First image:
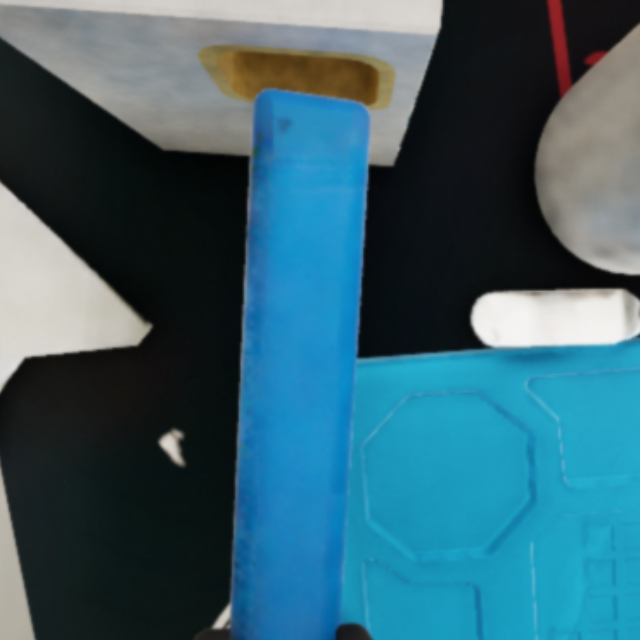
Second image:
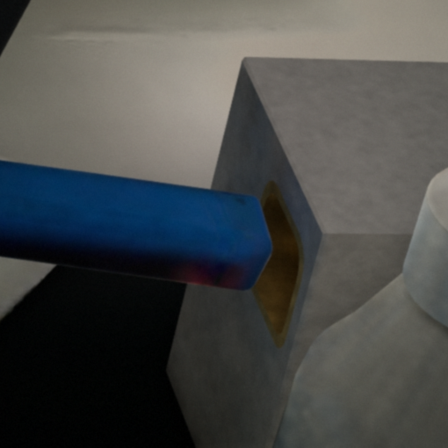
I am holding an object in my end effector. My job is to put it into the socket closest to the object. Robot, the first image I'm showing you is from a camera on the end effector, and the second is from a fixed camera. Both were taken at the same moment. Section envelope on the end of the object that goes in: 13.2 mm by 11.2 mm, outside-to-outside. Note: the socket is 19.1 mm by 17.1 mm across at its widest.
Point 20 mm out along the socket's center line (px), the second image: [153, 261]
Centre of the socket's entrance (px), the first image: [301, 81]
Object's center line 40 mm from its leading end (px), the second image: [23, 211]
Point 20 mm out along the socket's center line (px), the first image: [290, 245]
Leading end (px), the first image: [311, 106]

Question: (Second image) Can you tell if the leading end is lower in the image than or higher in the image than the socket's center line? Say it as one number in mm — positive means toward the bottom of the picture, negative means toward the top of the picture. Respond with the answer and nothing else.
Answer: -2.8

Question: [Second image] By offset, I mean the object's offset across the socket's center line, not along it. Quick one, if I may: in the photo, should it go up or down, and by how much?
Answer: Down, 2.8 mm

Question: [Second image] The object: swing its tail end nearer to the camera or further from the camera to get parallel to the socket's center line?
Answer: Further
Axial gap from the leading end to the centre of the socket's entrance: 4.3 mm
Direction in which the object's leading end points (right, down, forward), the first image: [0.05, -1.00, 0.05]
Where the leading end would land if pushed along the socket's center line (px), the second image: [284, 244]
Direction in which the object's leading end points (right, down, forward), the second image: [0.90, 0.13, 0.42]

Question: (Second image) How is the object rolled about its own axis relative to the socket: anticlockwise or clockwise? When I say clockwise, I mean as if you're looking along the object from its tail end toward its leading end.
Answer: Clockwise

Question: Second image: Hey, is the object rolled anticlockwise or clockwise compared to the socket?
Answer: Clockwise

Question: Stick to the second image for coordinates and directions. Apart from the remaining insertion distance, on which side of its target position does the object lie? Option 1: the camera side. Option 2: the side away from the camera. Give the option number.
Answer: 1

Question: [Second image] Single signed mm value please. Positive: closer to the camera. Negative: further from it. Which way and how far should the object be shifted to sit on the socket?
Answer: -4.5

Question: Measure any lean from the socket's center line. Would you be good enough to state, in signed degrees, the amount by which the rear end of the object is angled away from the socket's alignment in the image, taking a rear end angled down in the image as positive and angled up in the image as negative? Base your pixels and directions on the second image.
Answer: -7°

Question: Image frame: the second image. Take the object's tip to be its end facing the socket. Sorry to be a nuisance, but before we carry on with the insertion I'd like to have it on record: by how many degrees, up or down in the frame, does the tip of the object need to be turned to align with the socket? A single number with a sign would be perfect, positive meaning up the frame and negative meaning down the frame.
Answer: +7°
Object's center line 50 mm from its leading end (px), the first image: [287, 547]
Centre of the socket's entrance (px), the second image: [274, 261]
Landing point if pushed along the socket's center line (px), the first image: [314, 68]
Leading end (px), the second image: [259, 243]

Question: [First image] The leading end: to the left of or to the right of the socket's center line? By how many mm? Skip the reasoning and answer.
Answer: Right, 1.4 mm

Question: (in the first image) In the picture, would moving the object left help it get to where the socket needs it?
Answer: Yes
